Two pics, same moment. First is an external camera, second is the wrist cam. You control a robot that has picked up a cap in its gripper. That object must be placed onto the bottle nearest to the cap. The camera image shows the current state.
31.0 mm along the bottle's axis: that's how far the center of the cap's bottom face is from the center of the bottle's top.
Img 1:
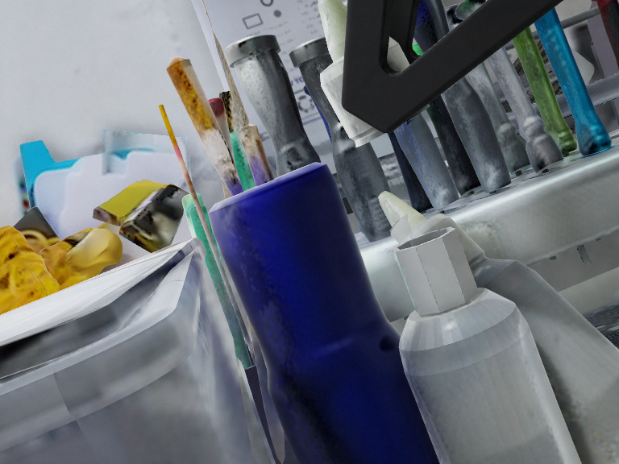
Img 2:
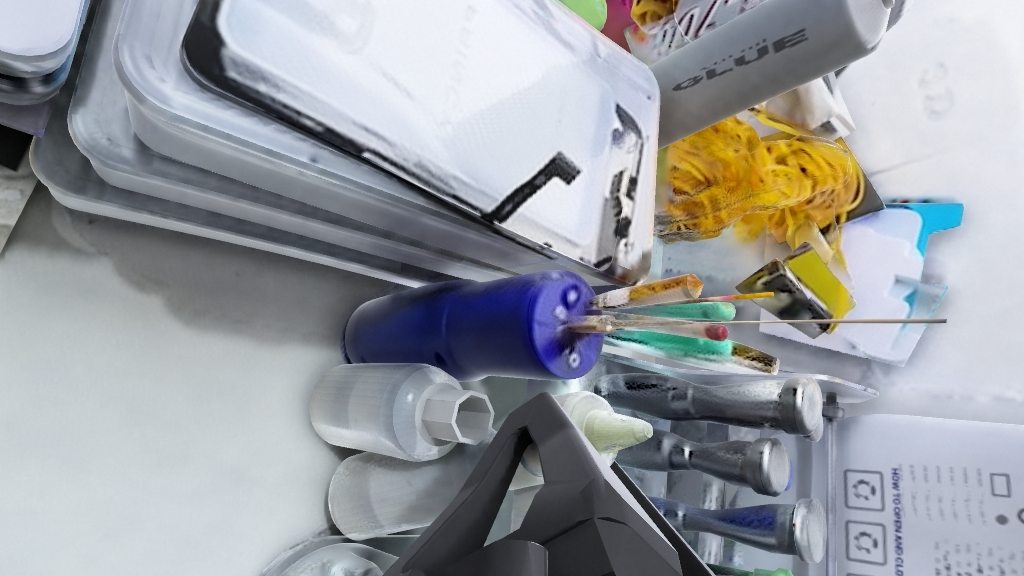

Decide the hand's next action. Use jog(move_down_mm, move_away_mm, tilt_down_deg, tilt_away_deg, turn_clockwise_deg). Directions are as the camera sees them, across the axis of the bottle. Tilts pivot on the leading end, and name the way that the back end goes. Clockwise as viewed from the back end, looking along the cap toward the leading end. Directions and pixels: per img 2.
jog(-3.6, -2.2, 9, 2, 0)
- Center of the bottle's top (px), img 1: x=423, y=239
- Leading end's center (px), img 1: x=392, y=126
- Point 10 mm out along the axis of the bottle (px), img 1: x=410, y=204
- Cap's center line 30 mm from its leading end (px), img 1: x=338, y=25
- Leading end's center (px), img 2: x=541, y=437
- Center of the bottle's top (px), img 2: x=473, y=417
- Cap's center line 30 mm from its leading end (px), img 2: x=619, y=429
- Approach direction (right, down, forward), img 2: [-0.66, 0.10, 0.75]
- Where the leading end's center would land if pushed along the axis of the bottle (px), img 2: x=477, y=429
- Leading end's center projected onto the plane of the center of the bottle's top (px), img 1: x=433, y=233
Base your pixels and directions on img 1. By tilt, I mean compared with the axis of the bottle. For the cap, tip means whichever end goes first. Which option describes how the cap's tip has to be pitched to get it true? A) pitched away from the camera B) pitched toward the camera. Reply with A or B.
B
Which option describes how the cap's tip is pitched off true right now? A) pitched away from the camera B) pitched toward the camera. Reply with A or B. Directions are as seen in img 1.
A
